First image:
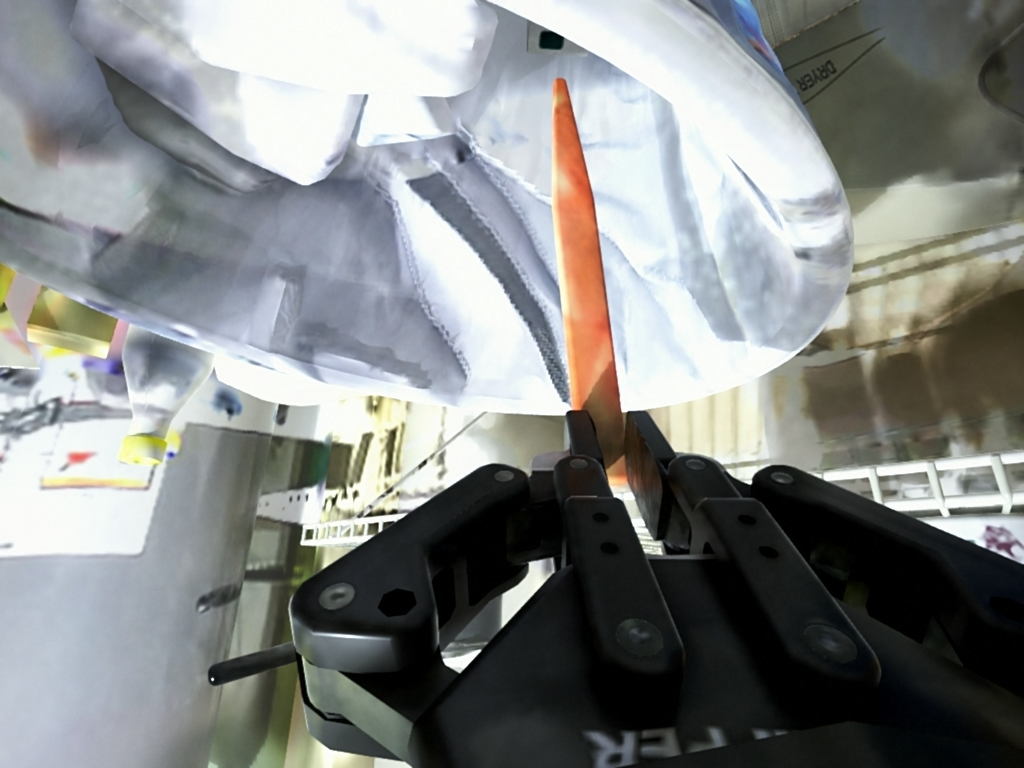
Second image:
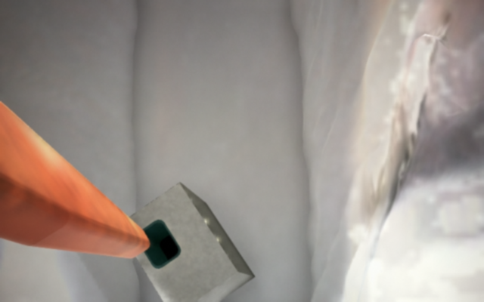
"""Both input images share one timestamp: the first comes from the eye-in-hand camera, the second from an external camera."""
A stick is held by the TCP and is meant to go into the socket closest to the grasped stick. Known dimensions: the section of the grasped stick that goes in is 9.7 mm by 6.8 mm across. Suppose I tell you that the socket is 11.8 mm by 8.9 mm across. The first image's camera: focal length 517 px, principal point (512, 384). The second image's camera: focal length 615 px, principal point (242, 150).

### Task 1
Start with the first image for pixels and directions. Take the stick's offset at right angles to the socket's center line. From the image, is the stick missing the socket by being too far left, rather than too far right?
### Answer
No
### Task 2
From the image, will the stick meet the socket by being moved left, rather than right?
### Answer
Yes
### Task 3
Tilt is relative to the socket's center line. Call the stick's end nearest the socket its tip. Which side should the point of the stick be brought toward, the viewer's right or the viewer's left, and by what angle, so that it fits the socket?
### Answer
The viewer's right, 3.1°
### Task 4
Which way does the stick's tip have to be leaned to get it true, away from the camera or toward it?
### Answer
Toward
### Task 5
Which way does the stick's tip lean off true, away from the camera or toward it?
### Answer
Away
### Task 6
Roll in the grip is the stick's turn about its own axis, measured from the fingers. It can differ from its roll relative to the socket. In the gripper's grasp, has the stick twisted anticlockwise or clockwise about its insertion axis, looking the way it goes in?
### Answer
Clockwise
